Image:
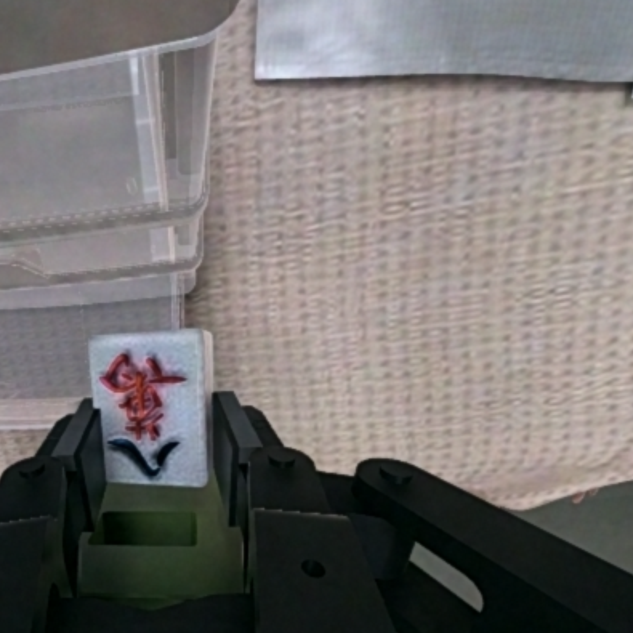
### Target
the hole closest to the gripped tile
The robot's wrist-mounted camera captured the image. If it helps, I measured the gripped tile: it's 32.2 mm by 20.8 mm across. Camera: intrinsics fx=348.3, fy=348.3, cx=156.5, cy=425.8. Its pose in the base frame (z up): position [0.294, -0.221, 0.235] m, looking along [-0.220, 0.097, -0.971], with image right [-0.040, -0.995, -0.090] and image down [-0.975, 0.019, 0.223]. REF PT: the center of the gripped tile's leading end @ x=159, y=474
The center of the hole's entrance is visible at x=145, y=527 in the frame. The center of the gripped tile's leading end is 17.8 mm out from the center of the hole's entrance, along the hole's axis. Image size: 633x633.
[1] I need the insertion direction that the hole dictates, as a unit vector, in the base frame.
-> [-1.00, 0.00, 0.00]
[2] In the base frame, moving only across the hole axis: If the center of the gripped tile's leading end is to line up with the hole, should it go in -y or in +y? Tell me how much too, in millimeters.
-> +y, 5.4 mm
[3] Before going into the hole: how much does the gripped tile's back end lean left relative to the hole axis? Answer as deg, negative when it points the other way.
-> 1
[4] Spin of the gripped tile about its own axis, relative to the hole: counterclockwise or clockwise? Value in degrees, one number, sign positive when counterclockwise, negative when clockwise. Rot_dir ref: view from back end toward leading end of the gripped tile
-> -11
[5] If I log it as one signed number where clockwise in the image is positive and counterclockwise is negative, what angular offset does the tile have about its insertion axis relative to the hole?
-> 11°
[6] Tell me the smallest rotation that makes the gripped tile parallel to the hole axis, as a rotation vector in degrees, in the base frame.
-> [0, -1, -1]
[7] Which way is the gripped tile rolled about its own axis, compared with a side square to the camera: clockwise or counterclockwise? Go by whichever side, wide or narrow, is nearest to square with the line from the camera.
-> Clockwise
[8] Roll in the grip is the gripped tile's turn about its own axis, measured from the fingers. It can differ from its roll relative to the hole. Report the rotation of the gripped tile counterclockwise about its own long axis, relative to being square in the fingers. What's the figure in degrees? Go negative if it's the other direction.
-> -14
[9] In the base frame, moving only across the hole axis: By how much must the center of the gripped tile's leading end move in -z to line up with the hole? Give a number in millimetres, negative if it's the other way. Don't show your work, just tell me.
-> -0.7
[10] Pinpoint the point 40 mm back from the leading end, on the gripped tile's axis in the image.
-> x=152, y=341
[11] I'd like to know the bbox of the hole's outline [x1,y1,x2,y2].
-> [85, 511, 197, 546]
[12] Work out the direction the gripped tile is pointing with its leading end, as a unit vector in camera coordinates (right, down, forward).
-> [0.05, 0.98, 0.20]
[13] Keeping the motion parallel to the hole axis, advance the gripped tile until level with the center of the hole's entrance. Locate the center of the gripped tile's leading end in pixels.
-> x=162, y=526
